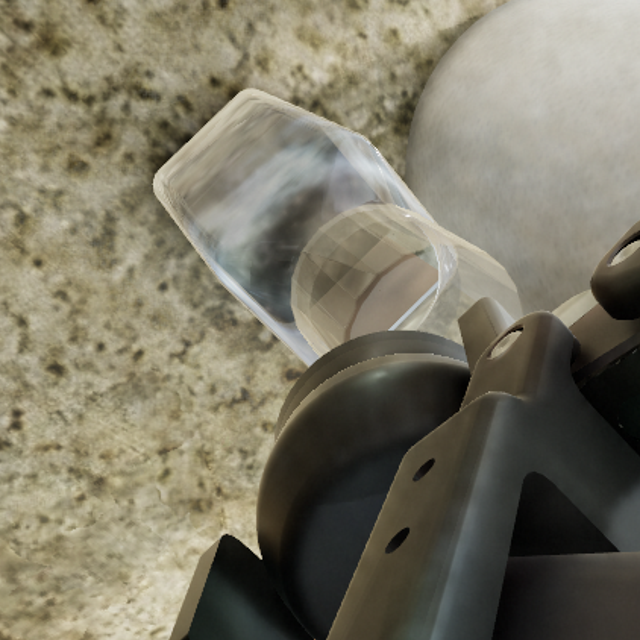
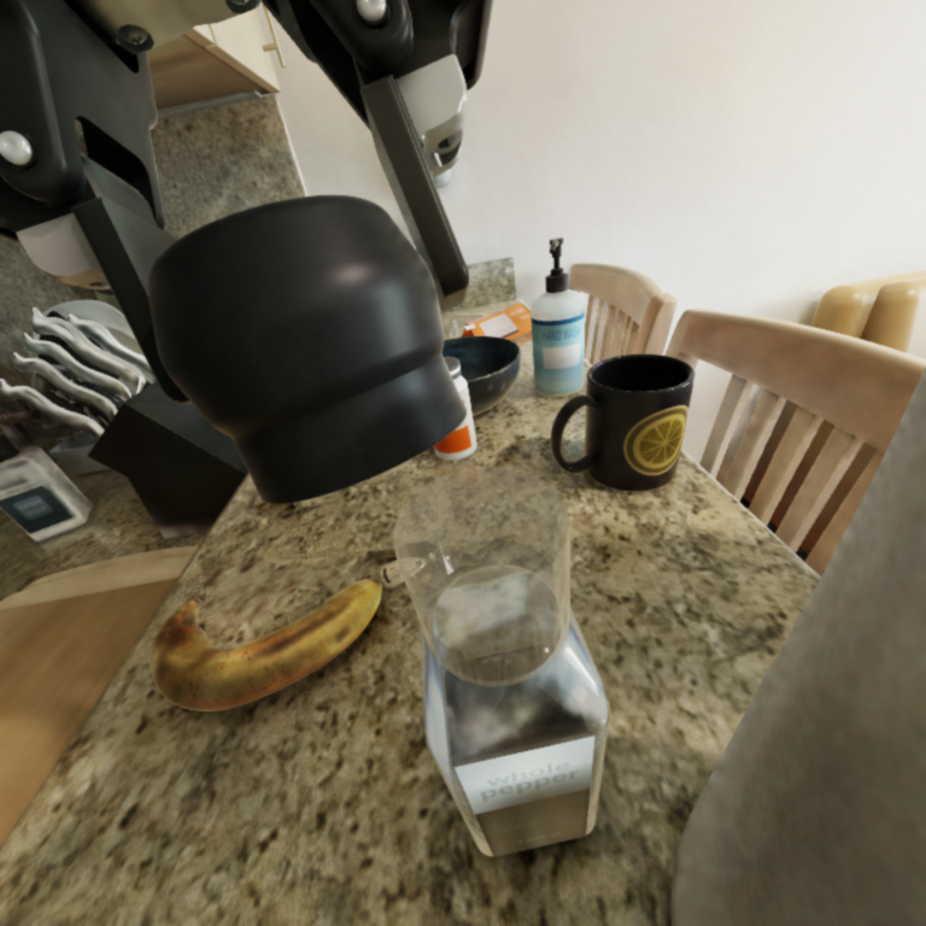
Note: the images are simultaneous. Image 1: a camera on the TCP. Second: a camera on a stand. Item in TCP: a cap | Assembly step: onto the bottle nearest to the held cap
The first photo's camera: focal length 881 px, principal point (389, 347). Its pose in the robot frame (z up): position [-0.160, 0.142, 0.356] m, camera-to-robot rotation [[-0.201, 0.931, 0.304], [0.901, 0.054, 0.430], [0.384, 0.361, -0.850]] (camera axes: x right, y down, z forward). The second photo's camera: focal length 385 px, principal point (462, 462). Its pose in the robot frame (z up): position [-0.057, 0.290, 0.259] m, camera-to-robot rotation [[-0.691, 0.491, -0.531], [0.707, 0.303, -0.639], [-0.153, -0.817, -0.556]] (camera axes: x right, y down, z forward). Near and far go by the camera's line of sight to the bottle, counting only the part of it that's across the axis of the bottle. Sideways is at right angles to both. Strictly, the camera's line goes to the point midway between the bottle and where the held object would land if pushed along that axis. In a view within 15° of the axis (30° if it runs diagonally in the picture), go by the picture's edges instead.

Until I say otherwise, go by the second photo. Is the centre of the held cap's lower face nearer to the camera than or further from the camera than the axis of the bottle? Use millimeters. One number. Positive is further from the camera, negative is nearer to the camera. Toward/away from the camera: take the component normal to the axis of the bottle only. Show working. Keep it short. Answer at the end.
The second photo: leading end at (367, 447), bottle at (478, 515)
The first photo: leading end at (396, 445), bottle at (439, 342)
Let g be the gap along the axis, d the offset away from the second photo's camera, and s the offset to the right in the second photo
s ≈ -21.1 mm
In the second photo it looks 19.2 mm out along the axis: 0.74 g + 0.66 d + 0.1 s = 19.2
In the first photo it looks 6.4 mm out along the axis: 0.56 g - 0.83 d + 0.02 s = 6.4
Solving: g = 22.6 mm, d = 7.0 mm
Answer: +7.0
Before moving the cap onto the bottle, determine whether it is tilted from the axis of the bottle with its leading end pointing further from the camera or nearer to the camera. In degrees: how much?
15° nearer
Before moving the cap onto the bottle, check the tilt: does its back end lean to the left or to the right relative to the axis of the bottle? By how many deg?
8° left
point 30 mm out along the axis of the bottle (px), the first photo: (507, 398)
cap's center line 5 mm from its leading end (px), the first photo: (399, 456)
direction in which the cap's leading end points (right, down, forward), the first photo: [-0.11, -0.30, 0.95]
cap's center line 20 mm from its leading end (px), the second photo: (328, 361)
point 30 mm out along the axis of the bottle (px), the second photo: (459, 407)
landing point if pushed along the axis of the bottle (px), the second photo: (393, 520)
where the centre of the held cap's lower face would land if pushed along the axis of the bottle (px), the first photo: (356, 398)
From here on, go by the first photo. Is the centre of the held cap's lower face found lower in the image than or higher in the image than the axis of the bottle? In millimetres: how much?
21.6 mm lower
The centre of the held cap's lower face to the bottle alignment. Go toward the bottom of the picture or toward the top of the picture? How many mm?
21.6 mm up
